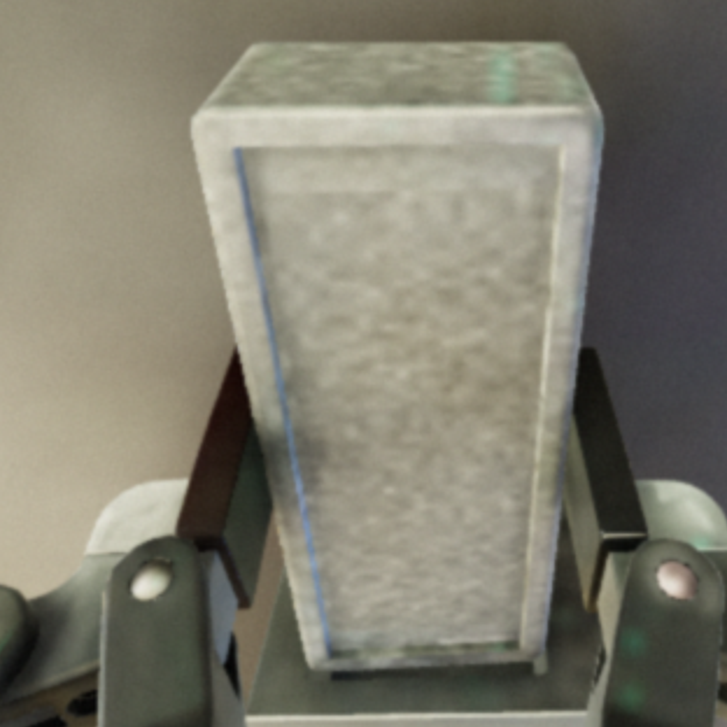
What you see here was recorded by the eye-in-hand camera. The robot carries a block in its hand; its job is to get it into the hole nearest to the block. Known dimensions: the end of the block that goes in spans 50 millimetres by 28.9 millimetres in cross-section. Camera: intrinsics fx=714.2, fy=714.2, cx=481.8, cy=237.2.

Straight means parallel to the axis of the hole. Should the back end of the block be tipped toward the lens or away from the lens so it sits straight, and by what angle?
Away from the lens, 6°
